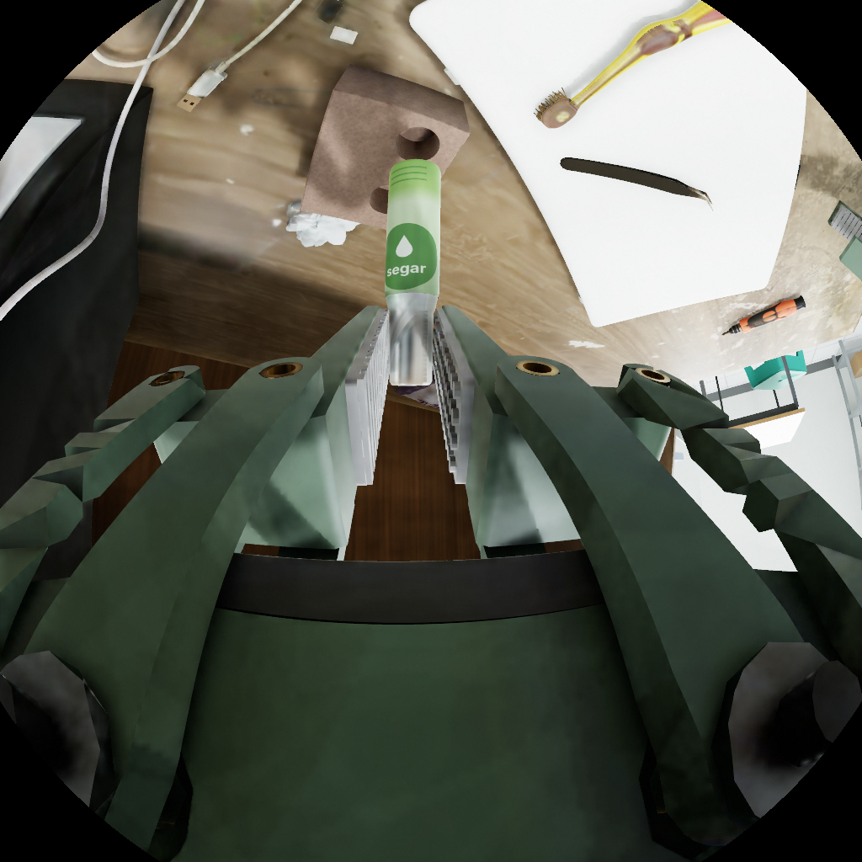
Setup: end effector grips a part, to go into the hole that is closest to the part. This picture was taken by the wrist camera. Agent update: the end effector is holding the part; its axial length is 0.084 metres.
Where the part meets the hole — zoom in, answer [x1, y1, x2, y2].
[210, 70, 550, 410]
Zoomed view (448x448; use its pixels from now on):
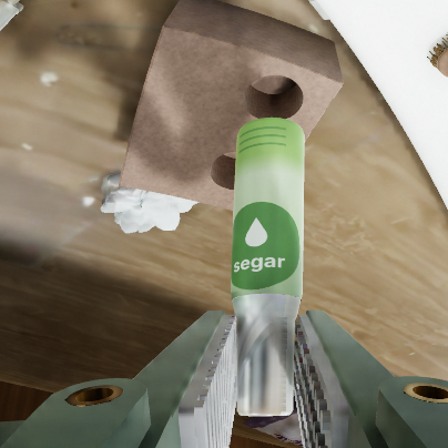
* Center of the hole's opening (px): [273, 99]
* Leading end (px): [270, 131]
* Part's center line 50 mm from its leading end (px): [269, 290]
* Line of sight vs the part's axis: 58 degrees
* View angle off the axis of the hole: 28 degrees
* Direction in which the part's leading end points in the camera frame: [0.00, -0.98, -0.19]
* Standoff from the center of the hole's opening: 38 mm
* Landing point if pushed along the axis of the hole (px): [272, 79]
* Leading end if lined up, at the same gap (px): [271, 154]
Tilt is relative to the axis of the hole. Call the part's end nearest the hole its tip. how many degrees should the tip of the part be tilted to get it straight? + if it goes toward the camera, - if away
-26°
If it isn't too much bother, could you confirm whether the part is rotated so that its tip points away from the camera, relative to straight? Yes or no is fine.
No
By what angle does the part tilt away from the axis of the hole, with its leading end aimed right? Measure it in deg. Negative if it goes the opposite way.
-1
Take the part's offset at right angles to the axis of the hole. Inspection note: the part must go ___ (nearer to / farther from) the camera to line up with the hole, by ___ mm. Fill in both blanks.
Farther from, 9 mm
